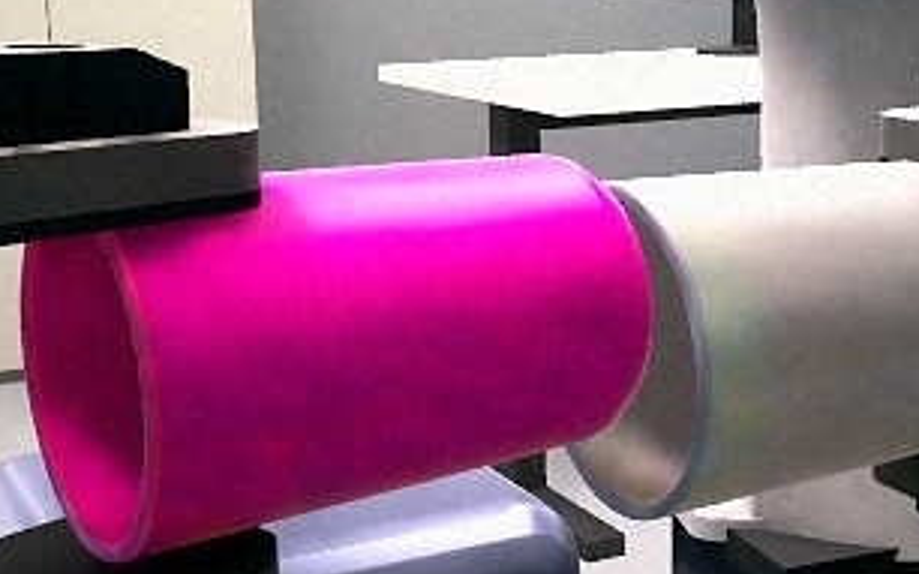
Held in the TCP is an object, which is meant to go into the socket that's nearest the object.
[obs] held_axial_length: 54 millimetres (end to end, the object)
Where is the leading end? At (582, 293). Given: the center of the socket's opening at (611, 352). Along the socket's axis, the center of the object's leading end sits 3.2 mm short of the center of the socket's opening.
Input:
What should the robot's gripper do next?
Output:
Tilt the object's rear end 7° further from the camera, pivoting on its leading end. Shift the object 6.5 mm toward the bottom of the picture and 1.4 mm further from the camera. Then guide it straight in.
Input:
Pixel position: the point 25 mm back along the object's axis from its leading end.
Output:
(368, 328)
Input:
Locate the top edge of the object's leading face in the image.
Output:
(560, 164)
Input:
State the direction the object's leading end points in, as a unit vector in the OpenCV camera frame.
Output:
[0.81, -0.12, 0.57]
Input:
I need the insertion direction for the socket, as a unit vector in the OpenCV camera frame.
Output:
[0.87, -0.11, 0.48]
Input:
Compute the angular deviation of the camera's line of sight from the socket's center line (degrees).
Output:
62°
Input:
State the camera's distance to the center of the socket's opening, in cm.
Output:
17.4 cm
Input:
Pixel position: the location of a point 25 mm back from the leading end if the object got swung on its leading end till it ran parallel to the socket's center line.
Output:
(356, 325)
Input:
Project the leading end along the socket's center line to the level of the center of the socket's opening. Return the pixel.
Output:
(609, 289)
